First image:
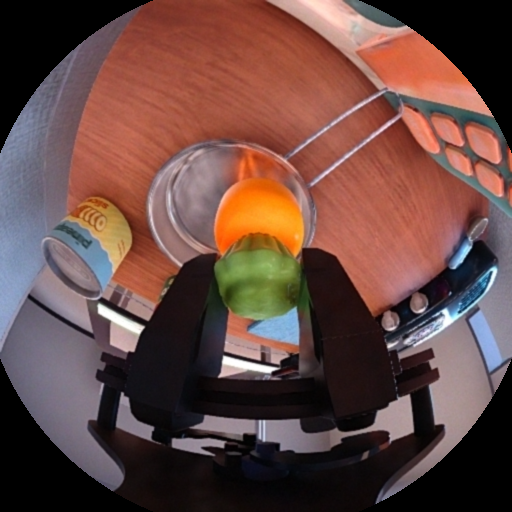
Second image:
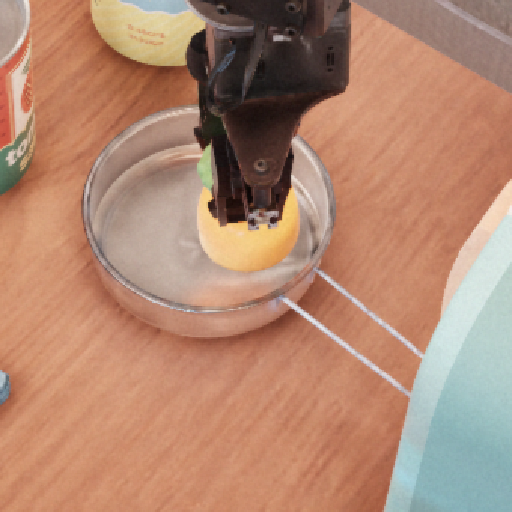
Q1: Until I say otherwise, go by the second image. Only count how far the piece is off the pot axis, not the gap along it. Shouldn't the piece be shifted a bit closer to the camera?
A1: No
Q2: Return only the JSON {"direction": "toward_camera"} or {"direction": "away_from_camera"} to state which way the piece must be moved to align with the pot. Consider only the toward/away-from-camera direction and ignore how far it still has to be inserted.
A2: {"direction": "away_from_camera"}
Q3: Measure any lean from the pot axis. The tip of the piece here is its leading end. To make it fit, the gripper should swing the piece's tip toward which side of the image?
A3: Left
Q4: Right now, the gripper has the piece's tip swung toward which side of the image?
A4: Right
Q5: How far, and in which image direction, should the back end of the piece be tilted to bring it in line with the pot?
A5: 5° to the right
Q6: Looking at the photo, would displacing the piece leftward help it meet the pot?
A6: Yes
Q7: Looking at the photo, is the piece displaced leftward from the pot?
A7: No
